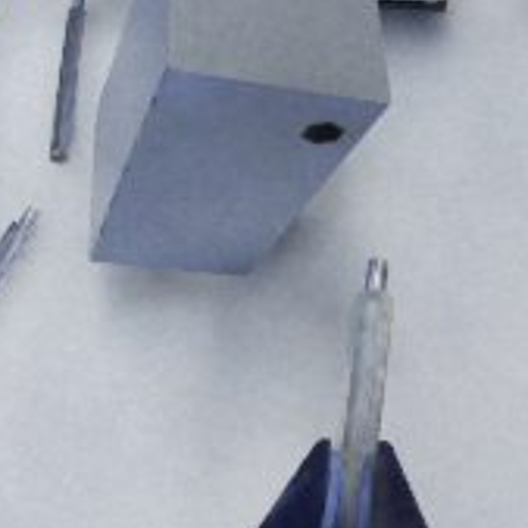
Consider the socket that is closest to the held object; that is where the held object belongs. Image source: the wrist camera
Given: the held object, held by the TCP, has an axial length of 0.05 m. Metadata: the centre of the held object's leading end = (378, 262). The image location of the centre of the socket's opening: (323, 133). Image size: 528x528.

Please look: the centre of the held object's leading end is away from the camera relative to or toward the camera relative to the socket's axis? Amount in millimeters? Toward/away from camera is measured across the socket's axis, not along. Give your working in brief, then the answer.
Leading end at (378, 262), socket at (323, 133)
Gap along the axis ≈ 24.2 mm
Pushed straight in, it lands at (360, 114)
Its miss has a component of 14.8 px toward the camera
Scale that way ≈ 3.31 px/mm
Offset = 14.8 / 3.31 = 4.5 mm
So: Toward, 4.5 mm
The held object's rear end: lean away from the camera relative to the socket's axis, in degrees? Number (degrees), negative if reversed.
-7
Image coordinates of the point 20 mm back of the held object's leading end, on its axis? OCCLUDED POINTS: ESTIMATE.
(361, 397)
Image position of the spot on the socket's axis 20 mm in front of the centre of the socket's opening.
(335, 251)
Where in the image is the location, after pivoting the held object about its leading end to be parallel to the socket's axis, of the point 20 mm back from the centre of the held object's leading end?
(398, 402)
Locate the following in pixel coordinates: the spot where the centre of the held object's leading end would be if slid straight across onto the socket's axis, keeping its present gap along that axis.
(338, 278)
